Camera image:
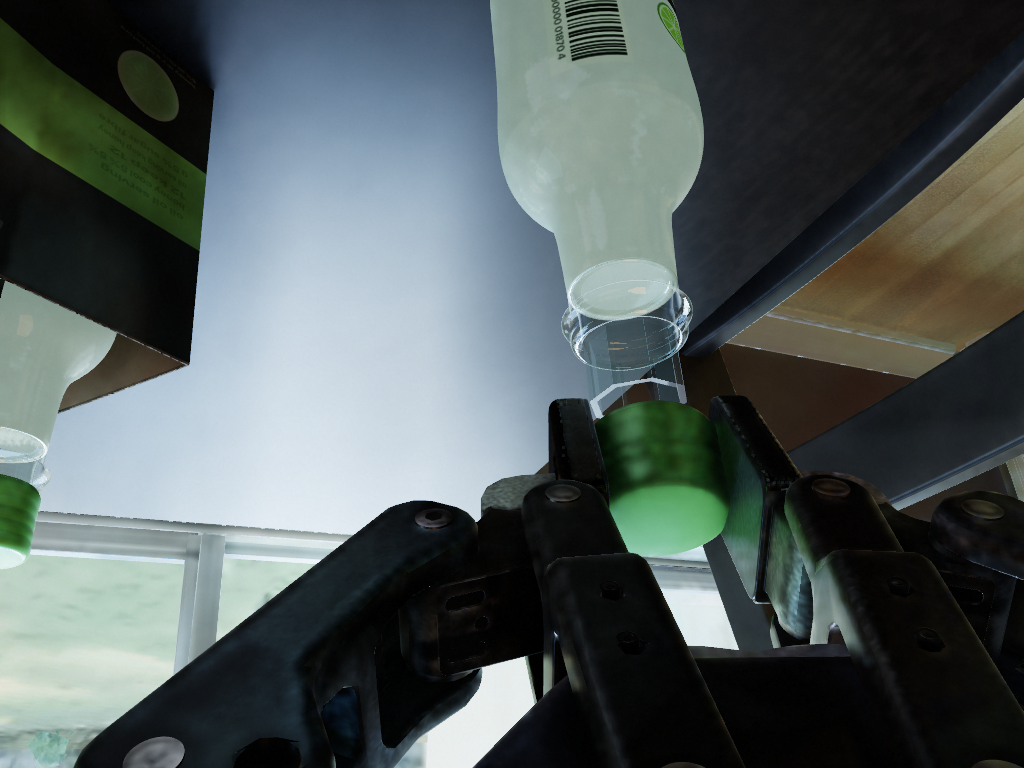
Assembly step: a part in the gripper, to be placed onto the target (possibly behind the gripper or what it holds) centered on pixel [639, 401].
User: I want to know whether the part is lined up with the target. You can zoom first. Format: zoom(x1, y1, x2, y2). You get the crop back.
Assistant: zoom(450, 200, 800, 550)
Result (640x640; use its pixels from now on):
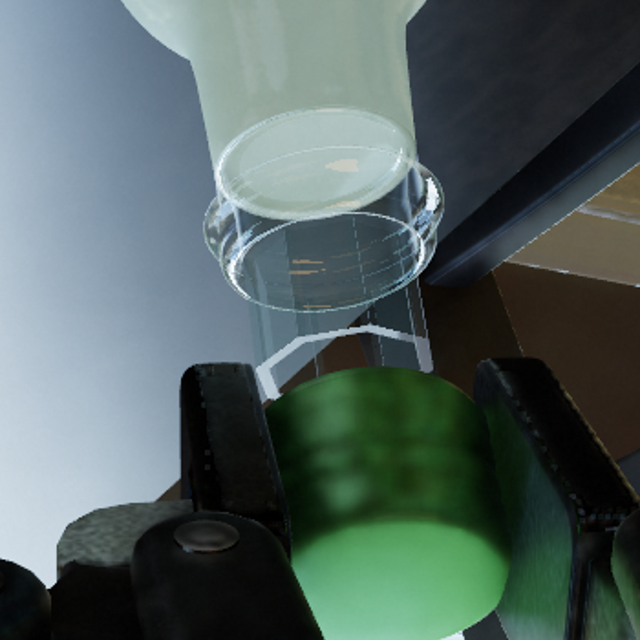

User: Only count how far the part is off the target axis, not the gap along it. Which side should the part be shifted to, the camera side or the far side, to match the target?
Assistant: The far side, 10 mm.

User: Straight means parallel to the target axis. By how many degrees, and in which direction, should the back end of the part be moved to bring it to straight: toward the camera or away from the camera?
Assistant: 14°, away from the camera

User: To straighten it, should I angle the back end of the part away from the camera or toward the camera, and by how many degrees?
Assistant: Away from the camera, 14 degrees
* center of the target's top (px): [345, 368]
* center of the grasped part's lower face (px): [364, 443]
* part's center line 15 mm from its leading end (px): [382, 565]
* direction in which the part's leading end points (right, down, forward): [-0.02, -0.74, 0.67]
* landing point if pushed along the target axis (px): [346, 327]
